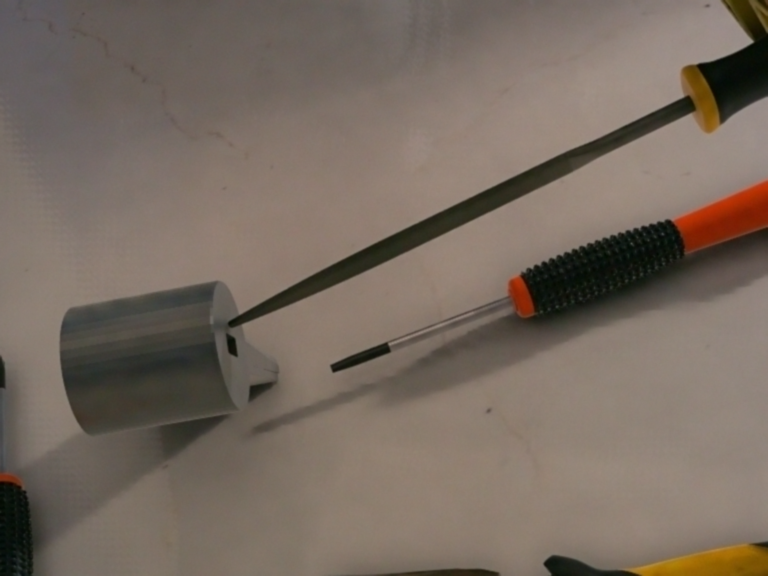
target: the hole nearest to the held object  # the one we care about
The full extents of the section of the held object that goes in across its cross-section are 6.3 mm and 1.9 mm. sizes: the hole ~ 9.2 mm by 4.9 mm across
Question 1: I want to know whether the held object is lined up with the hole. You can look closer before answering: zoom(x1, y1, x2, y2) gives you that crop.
zoom(200, 220, 380, 400)
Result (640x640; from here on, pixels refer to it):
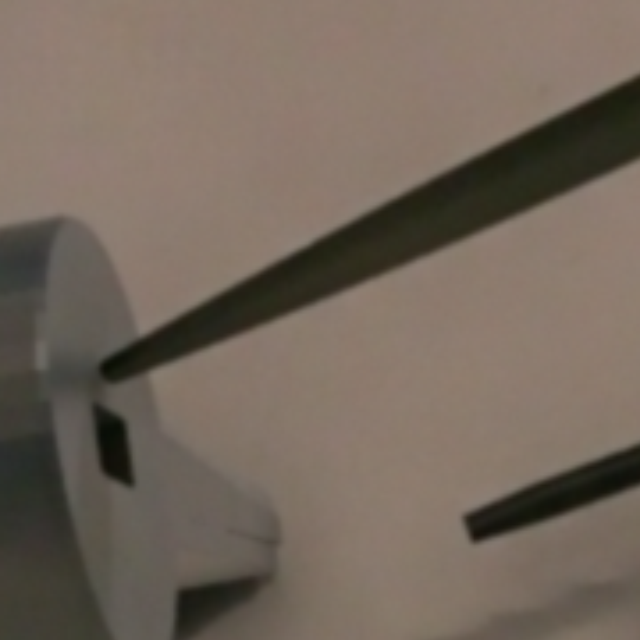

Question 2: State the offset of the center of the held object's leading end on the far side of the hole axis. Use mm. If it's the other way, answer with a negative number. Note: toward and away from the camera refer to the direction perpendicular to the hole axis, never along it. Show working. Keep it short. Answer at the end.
Leading end at [103, 374], hole at [113, 445]
Gap along the axis ≈ 0.3 mm
Pushed straight in, it lands at [99, 375]
Its miss has a component of 2.0 px toward the camera
Scale that way ≈ 3.5 px/mm
Offset = 2.0 / 3.5 = 0.6 mm
So: -0.6

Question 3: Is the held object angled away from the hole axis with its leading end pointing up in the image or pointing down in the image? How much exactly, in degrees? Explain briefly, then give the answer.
Leading end at [103, 374]
30 mm back along its center line: [519, 175]
If it were straight, that would be at [557, 293]
The difference has a component of 122.8 px up in the image
At about 15.66 px/mm, that's 122.8 / 15.66 = 7.8 mm
Its tail end leans asin(7.8 / 30) = 15° that way, so its leading end points down in the image
So: 15 degrees down

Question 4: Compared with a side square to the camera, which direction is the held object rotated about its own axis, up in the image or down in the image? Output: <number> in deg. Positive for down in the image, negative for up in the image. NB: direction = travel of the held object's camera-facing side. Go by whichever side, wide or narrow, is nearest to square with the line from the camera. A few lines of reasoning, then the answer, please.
Across its leading end, its midline runs from [101, 367] to [106, 382]
Square to the camera, that would run from [99, 367] to [107, 382]
So it's rolled about 27° up in the image
So: -27

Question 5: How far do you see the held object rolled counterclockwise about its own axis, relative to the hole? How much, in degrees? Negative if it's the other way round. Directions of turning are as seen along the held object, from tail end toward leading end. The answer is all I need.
-13

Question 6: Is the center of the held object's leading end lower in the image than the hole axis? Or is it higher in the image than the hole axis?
higher

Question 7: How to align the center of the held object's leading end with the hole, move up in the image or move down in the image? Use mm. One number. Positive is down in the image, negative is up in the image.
4.6
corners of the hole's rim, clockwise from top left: [90, 399], [126, 418], [136, 491], [100, 474]
